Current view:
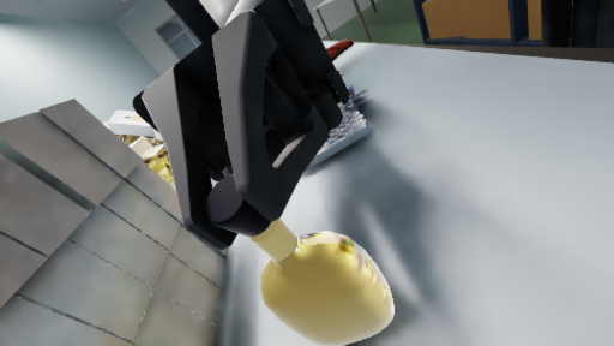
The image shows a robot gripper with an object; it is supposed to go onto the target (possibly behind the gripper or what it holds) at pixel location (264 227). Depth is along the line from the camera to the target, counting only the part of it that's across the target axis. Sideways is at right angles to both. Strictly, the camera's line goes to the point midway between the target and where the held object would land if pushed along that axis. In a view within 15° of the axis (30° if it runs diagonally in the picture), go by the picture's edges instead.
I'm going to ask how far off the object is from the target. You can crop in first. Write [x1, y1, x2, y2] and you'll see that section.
[210, 160, 330, 280]
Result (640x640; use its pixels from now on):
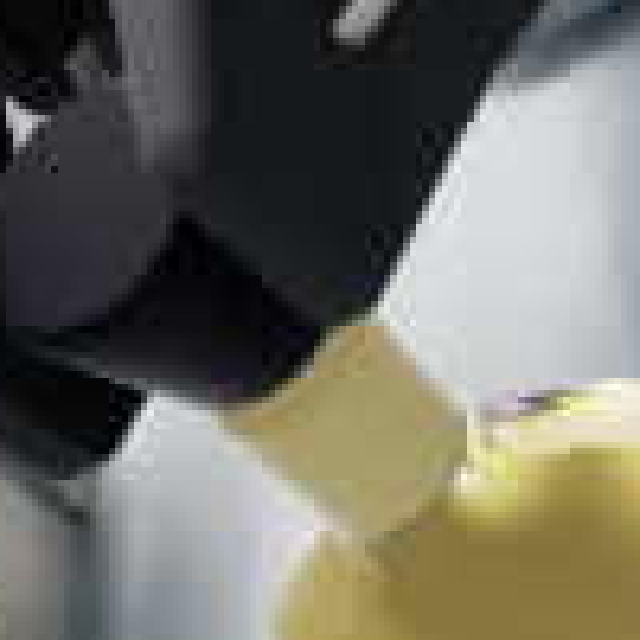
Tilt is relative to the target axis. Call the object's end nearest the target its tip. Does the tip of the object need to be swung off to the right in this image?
No.
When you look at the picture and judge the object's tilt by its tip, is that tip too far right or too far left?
The tip is too far right.
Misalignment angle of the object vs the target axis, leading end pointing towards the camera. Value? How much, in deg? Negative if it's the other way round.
-21
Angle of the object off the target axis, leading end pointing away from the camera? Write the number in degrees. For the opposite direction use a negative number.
21
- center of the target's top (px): [290, 358]
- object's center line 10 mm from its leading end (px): [133, 228]
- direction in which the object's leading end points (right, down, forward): [0.43, 0.42, 0.80]
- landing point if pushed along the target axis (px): [312, 351]
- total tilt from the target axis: 24°
